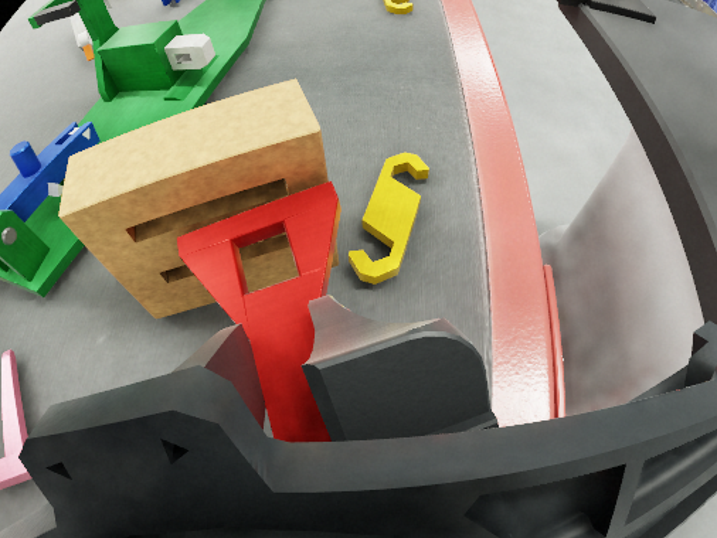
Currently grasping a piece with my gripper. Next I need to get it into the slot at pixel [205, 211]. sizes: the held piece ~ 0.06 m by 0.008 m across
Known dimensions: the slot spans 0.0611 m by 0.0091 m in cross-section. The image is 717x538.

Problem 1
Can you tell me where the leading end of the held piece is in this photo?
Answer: (254, 214)
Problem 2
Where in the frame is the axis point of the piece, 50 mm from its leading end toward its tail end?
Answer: (288, 344)
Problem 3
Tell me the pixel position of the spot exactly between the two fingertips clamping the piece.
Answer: (286, 340)
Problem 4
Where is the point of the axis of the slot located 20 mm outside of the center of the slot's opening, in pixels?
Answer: (212, 255)
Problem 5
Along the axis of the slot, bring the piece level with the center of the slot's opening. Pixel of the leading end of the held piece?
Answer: (252, 207)
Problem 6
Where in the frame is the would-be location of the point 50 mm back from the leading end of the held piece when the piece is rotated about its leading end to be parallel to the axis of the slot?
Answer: (285, 338)
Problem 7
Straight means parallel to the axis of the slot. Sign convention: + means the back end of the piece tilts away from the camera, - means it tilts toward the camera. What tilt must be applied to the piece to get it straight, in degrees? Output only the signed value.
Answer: -7
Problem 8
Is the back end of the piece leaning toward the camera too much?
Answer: No
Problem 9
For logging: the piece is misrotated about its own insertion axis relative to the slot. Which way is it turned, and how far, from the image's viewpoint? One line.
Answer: counterclockwise 6 degrees
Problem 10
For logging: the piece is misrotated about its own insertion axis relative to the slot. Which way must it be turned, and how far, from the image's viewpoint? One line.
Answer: clockwise 6 degrees
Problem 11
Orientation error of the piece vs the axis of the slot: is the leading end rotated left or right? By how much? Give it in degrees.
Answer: Left, 1 deg
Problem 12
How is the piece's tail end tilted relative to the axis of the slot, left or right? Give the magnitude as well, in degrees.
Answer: Right, 1 deg
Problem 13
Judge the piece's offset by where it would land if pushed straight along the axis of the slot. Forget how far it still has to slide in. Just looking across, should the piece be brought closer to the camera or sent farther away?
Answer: closer
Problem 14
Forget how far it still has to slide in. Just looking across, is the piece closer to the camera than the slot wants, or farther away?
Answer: farther away
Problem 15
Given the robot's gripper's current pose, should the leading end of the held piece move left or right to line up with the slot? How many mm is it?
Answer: Left, 17.1 mm
